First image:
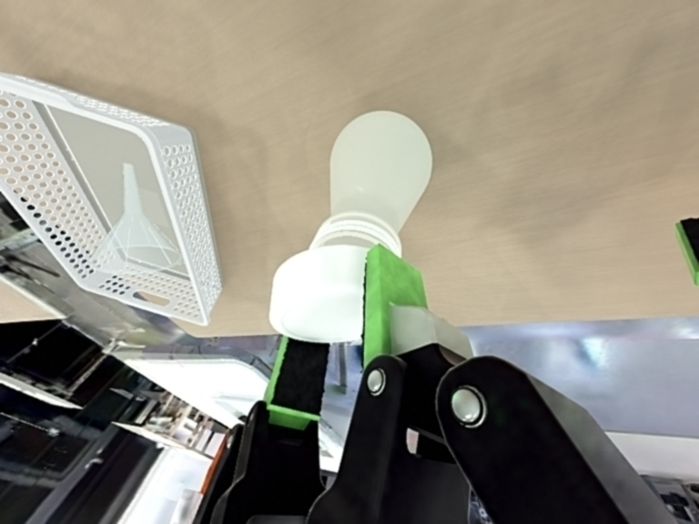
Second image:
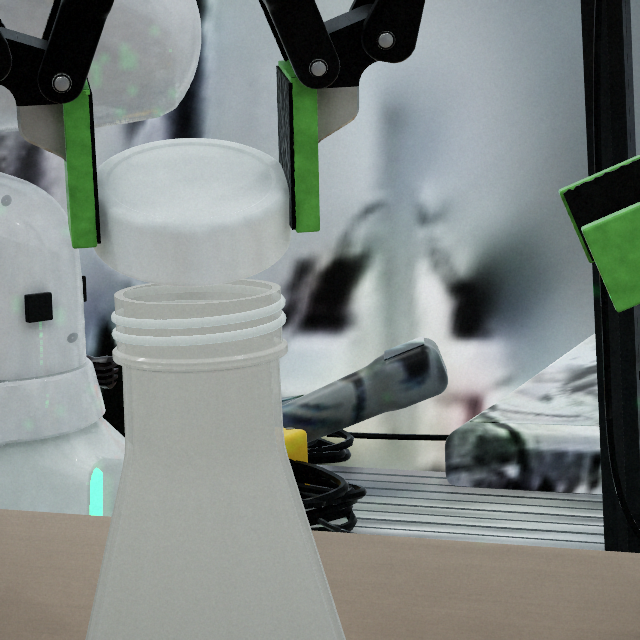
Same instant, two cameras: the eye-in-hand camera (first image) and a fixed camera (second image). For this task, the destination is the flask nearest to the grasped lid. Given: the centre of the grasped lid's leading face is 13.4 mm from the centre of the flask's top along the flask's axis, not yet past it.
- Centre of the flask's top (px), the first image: [351, 270]
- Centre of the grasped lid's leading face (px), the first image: [337, 283]
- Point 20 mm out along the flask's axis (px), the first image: [343, 300]
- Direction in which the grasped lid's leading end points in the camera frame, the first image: [-0.09, -0.80, 0.59]
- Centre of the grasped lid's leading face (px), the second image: [191, 239]
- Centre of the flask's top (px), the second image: [196, 290]
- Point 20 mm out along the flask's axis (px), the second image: [192, 217]
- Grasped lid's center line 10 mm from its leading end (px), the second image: [190, 207]
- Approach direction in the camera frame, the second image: [0.04, 0.99, 0.17]
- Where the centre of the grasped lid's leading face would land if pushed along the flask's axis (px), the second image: [194, 287]
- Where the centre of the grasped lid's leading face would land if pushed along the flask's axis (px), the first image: [343, 264]
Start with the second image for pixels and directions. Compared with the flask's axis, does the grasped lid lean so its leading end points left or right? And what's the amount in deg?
1.3° left
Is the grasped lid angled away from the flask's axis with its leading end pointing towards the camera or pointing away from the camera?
Away
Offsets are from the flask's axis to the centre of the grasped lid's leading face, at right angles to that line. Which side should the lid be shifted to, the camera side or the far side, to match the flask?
The camera side, 5 mm.
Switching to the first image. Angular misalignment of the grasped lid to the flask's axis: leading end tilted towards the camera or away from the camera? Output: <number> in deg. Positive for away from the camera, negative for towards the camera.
-10.6
